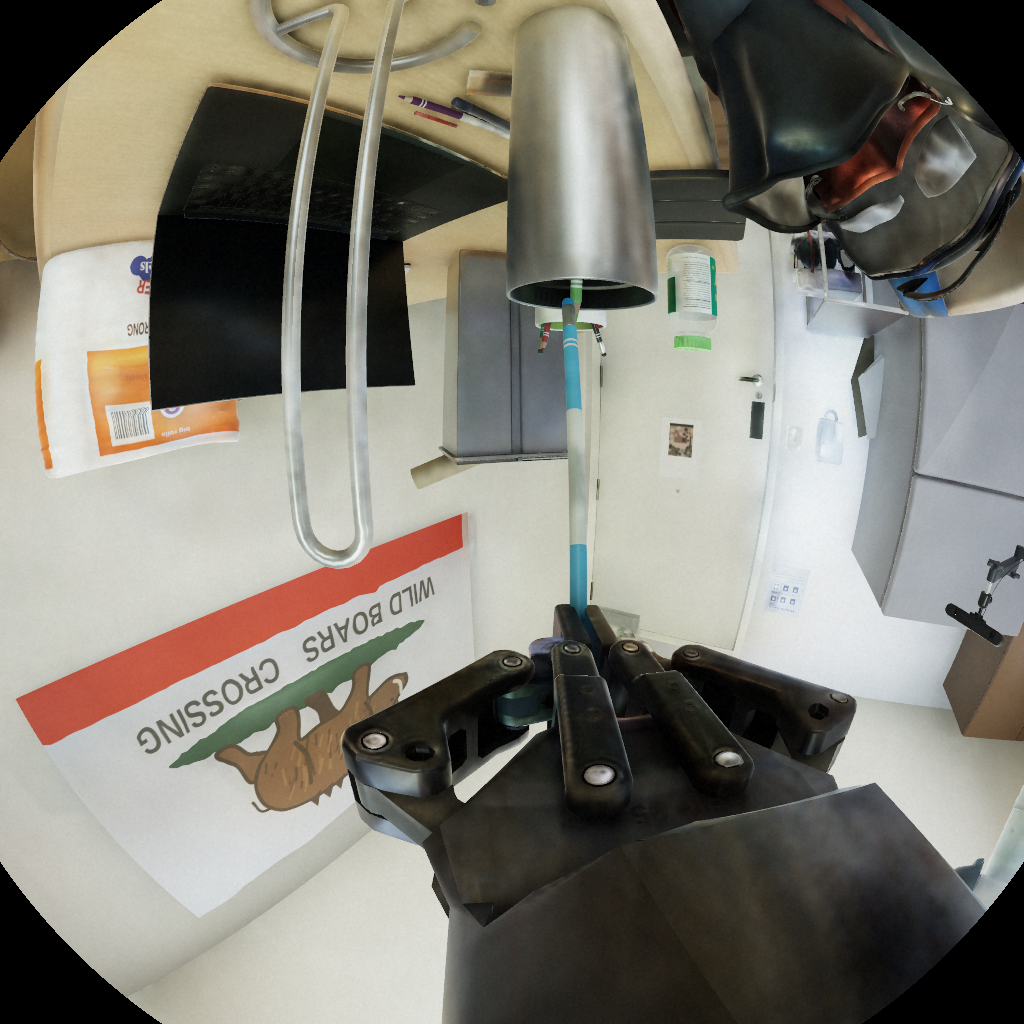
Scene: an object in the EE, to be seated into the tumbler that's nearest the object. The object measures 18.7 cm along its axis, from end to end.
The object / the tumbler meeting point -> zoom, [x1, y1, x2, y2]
[380, 130, 730, 480]
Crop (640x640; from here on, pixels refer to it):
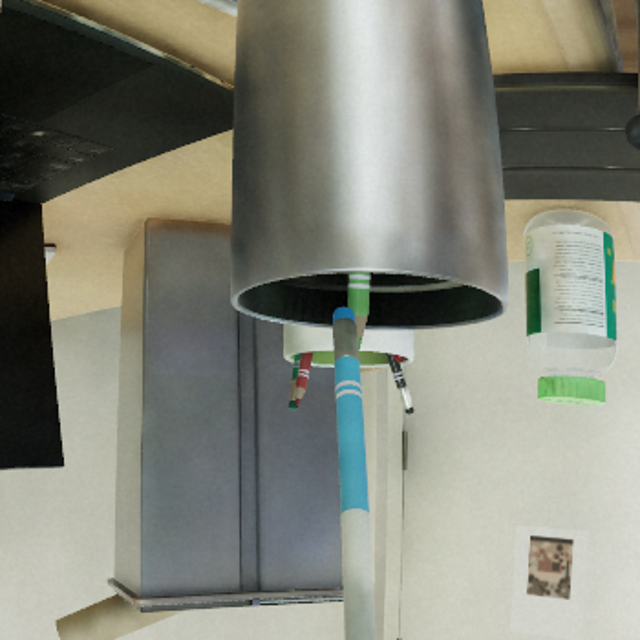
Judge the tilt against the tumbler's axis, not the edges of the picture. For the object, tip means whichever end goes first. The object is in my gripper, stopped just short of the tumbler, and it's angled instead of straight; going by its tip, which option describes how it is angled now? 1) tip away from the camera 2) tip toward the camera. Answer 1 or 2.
1
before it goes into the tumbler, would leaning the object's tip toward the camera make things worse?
no
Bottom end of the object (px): (343, 312)
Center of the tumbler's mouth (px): (369, 305)
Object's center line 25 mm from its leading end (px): (347, 377)
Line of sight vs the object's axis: 46 degrees
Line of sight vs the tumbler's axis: 78 degrees
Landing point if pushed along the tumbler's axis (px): (343, 304)
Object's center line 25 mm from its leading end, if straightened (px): (343, 396)
